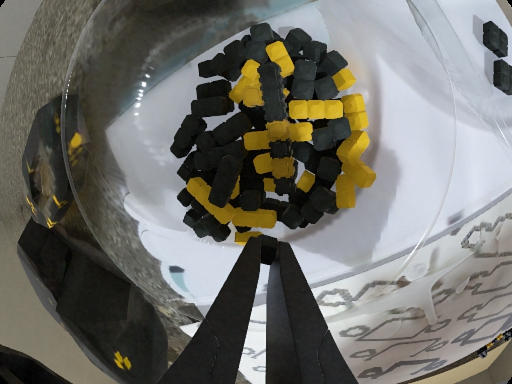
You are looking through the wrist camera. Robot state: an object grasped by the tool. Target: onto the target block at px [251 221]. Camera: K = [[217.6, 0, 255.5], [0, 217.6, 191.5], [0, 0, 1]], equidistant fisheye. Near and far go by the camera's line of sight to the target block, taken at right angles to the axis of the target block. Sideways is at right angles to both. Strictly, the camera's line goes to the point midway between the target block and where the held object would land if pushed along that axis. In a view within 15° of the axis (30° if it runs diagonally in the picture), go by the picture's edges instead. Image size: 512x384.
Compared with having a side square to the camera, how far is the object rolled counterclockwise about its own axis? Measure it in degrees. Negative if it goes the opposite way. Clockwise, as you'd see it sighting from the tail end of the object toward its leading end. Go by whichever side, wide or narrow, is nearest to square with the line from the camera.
-23

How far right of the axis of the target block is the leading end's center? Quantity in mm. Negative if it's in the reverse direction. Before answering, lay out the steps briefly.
Leading end at (265, 244), target block at (251, 221)
Gap along the axis ≈ 19.0 mm
Pushed straight on, it lands at (274, 221)
Its miss has a component of 20.7 px right
Scale that way ≈ 2.17 px/mm
Offset = 20.7 / 2.17 = 9.5 mm
Final answer: 9.5

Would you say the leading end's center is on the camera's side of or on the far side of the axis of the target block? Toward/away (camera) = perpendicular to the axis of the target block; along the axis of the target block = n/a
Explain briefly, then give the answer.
Leading end at (265, 244), target block at (251, 221)
Gap along the axis ≈ 19.0 mm
Pushed straight on, it lands at (274, 221)
Its miss has a component of 10.0 px towards the camera
Scale that way ≈ 1.86 px/mm
Offset = 10.0 / 1.86 = 5.4 mm
Final answer: camera's side

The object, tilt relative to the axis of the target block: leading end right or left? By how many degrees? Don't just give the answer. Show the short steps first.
Leading end at (265, 244)
10 mm back along its center line: (266, 262)
If it were straight, that would be at (258, 260)
The difference has a component of 7.5 px right
At about 2.9 px/mm, that's 7.5 / 2.9 = 2.6 mm
Its tail end leans asin(2.6 / 10) = 15° that way, so its leading end points left
Final answer: left, 15°

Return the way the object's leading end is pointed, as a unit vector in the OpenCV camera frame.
[0.01, -0.41, 0.91]

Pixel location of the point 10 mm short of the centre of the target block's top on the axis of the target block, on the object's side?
(245, 231)
